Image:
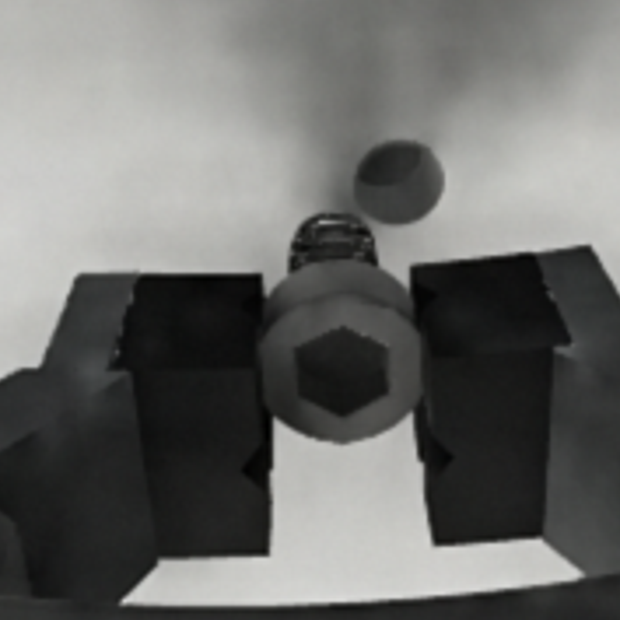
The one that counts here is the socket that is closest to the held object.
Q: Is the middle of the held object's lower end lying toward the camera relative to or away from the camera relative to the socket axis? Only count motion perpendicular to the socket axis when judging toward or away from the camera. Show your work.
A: Leading end at (332, 248), socket at (399, 182)
Gap along the axis ≈ 4.3 mm
Pushed straight in, it lands at (328, 234)
Its miss has a component of 25.3 px away from the camera
Scale that way ≈ 9.21 px/mm
Offset = 25.3 / 9.21 = 2.7 mm
Final answer: Away
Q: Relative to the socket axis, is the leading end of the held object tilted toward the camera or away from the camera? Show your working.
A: Leading end at (332, 248)
20 mm back along its center line: (338, 329)
If it were straight, that would be at (352, 330)
The difference has a component of 5.8 px toward the camera
At about 10.99 px/mm, that's 5.8 / 10.99 = 0.5 mm
Its back end leans asin(0.5 / 20) = 1° that way, so its leading end points away from the camera
Final answer: Away
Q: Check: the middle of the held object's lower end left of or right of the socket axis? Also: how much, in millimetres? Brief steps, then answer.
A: Leading end at (332, 248), socket at (399, 182)
Gap along the axis ≈ 4.3 mm
Pushed straight in, it lands at (328, 234)
Its miss has a component of 84.7 px left
Scale that way ≈ 9.99 px/mm
Offset = 84.7 / 9.99 = 8.5 mm
Final answer: 8.5 mm left
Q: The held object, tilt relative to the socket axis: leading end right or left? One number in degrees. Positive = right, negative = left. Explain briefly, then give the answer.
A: Leading end at (332, 248)
20 mm back along its center line: (338, 329)
If it were straight, that would be at (352, 330)
The difference has a component of 12.5 px left
At about 12.53 px/mm, that's 12.5 / 12.53 = 1.0 mm
Its back end leans asin(1.0 / 20) = 3° that way, so its leading end points right
Final answer: 3
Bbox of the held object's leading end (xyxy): [288, 208, 375, 288]
